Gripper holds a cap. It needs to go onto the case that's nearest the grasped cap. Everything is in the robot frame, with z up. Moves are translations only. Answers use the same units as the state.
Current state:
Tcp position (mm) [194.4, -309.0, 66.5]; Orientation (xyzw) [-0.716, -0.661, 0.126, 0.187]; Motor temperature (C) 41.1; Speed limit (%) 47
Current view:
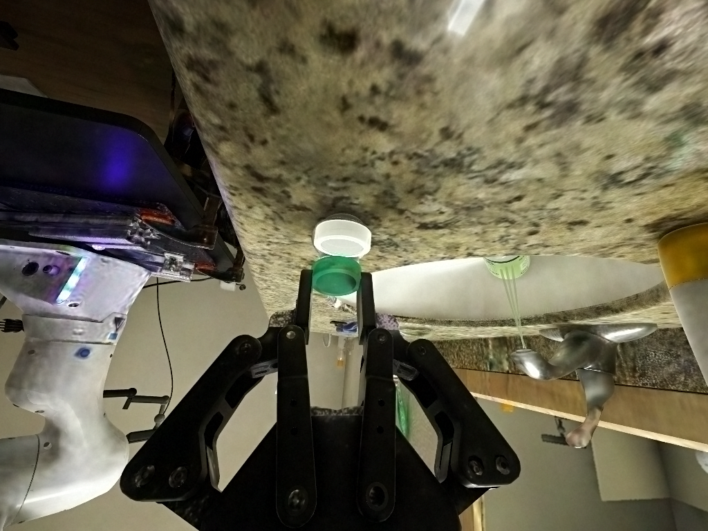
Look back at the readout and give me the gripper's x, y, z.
[194.4, -309.0, 66.5]
